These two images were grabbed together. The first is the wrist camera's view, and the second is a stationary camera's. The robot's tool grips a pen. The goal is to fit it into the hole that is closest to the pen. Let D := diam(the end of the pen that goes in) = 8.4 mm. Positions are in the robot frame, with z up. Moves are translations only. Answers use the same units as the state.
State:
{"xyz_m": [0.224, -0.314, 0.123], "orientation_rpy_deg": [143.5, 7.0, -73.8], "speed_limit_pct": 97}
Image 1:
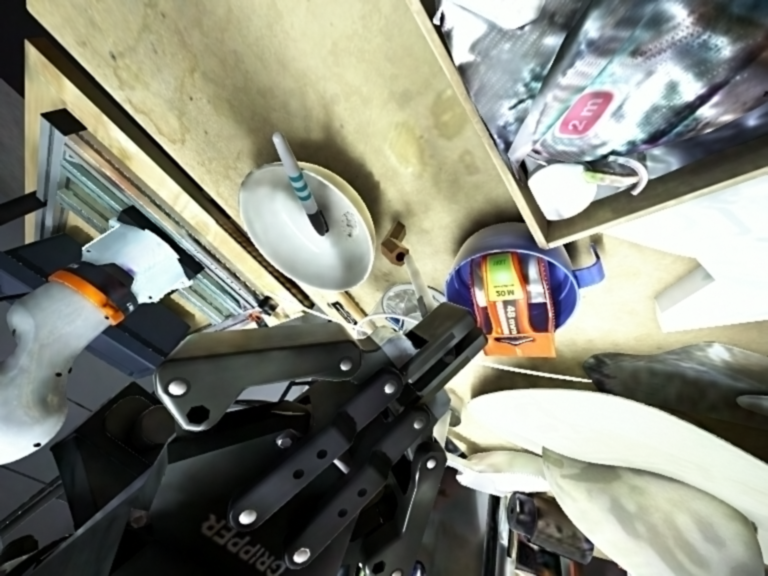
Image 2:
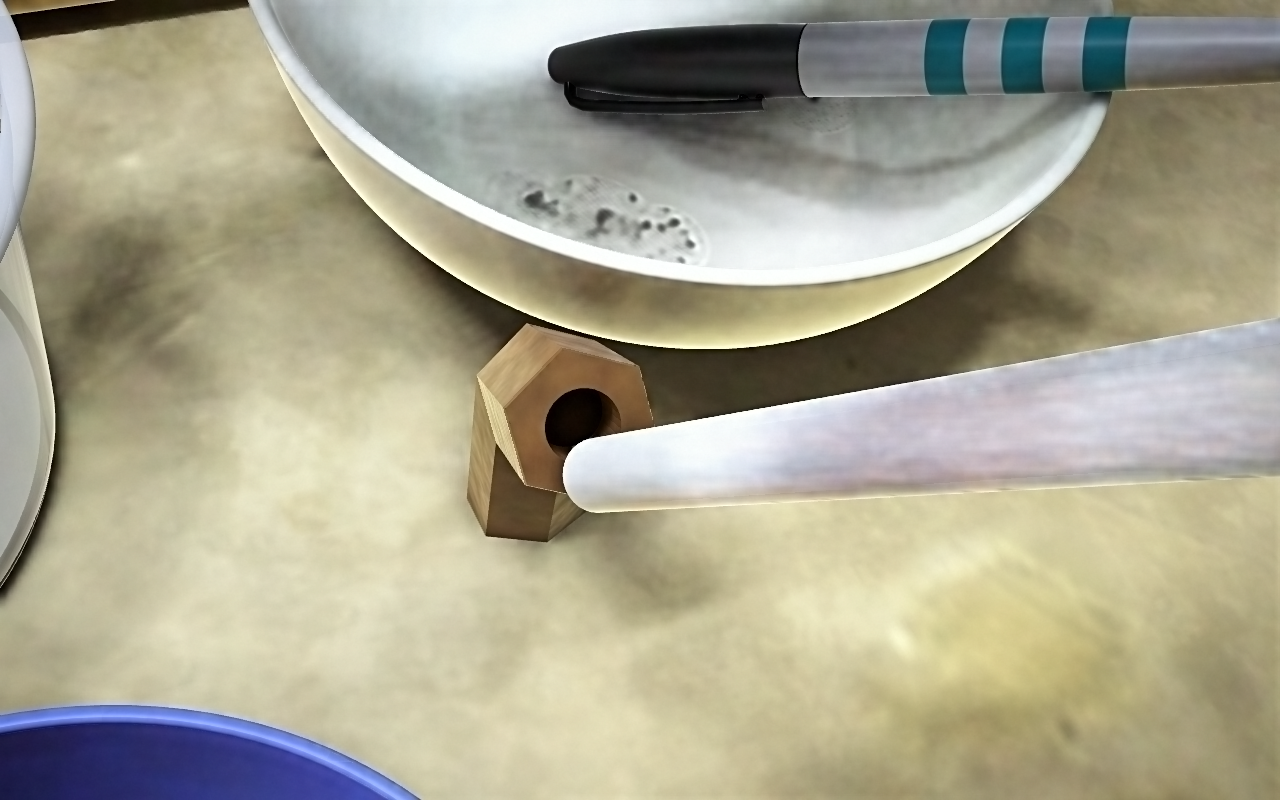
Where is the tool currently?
[0.224, -0.314, 0.123]
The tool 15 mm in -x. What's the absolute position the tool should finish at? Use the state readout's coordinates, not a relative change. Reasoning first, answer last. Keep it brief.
Now at [0.224, -0.314, 0.123]
Move by [-0.015, 0.000, 0.000]
x: 0.224 - 0.015 = 0.209
y: -0.314 + 0.000 = -0.314
z: 0.123 + 0.000 = 0.123
Answer: [0.209, -0.314, 0.123]
